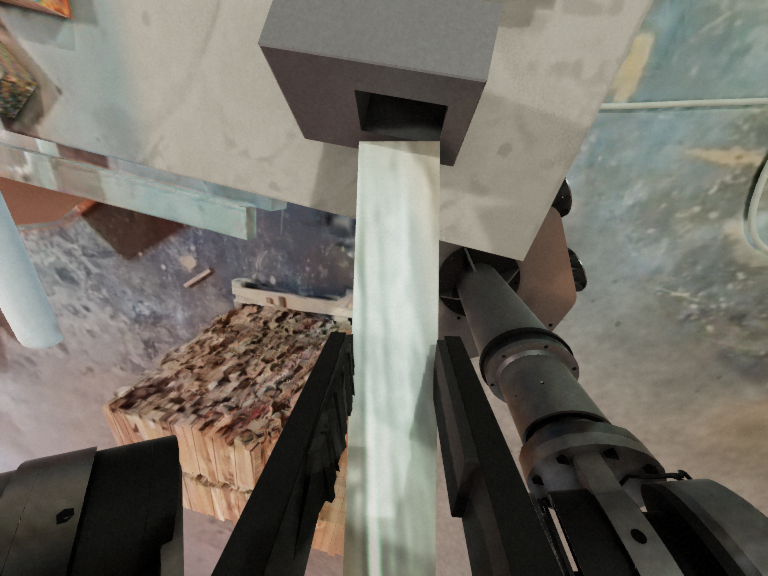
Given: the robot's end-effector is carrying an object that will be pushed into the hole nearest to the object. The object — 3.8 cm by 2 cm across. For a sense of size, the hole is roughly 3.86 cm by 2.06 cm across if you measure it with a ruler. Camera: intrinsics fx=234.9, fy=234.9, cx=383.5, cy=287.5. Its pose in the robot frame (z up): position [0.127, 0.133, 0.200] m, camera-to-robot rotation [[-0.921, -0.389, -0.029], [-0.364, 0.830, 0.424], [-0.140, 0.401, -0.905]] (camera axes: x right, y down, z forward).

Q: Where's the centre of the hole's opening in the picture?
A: (400, 119)

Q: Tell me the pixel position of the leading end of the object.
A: (398, 154)

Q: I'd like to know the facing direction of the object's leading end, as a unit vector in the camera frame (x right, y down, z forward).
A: [0.03, -1.00, 0.07]

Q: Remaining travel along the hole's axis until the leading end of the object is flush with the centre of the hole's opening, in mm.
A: 4.5 mm

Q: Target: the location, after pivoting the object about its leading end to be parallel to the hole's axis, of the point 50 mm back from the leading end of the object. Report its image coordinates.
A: (375, 247)

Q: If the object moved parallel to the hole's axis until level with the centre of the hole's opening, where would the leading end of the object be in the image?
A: (400, 146)

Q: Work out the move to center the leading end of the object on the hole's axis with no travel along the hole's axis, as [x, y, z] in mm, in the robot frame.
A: [2.7, -8.3, 13.9]

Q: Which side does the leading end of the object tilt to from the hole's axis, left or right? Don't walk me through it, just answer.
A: left

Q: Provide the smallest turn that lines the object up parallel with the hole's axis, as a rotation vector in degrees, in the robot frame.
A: [2, 7, -10]

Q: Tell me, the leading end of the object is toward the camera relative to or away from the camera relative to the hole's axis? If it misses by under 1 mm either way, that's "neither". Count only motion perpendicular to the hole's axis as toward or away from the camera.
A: away

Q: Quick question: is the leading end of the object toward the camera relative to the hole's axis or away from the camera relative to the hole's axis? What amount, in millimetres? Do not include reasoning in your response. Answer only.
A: away, 16.0 mm

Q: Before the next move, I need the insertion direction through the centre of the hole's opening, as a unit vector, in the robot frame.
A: [0.16, -0.83, -0.53]

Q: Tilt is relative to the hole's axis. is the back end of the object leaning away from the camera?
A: yes

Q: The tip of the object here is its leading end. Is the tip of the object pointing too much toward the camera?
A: Yes

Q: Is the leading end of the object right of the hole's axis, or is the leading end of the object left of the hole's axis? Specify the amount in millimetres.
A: right, 3.4 mm

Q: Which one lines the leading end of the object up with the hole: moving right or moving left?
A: left
